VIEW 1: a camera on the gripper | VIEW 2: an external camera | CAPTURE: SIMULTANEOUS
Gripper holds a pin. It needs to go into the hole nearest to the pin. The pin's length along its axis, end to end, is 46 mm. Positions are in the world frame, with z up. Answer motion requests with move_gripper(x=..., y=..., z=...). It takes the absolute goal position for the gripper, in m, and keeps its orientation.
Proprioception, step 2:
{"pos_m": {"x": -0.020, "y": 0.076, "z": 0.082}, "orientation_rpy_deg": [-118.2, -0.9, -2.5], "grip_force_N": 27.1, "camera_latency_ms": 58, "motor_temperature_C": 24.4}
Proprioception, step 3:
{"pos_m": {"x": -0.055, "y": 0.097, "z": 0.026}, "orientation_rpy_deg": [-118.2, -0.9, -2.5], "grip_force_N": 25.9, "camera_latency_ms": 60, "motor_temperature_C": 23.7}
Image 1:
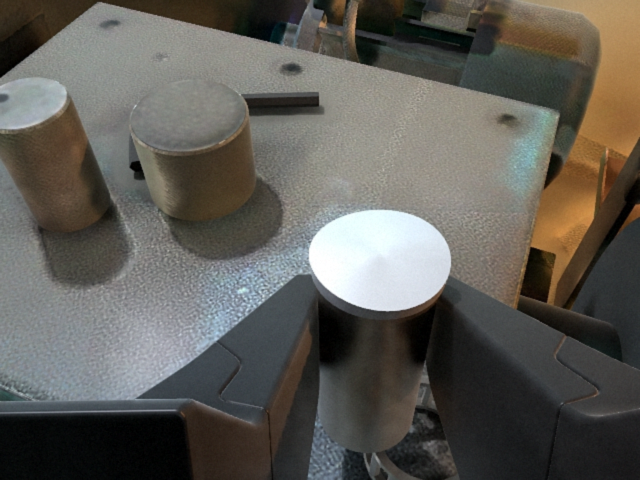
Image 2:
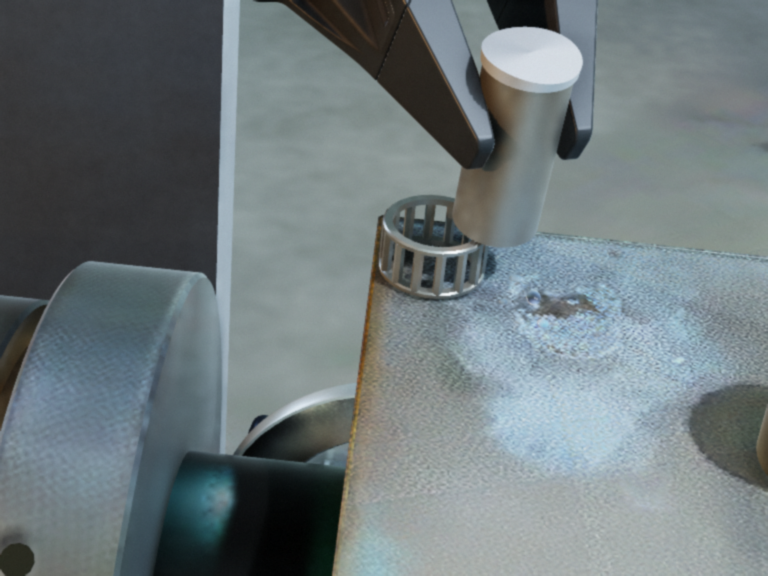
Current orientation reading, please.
[-118.2, -0.9, -2.5]
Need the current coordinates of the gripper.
{"x": -0.055, "y": 0.097, "z": 0.026}
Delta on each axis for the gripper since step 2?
{"x": -0.035, "y": 0.021, "z": -0.056}
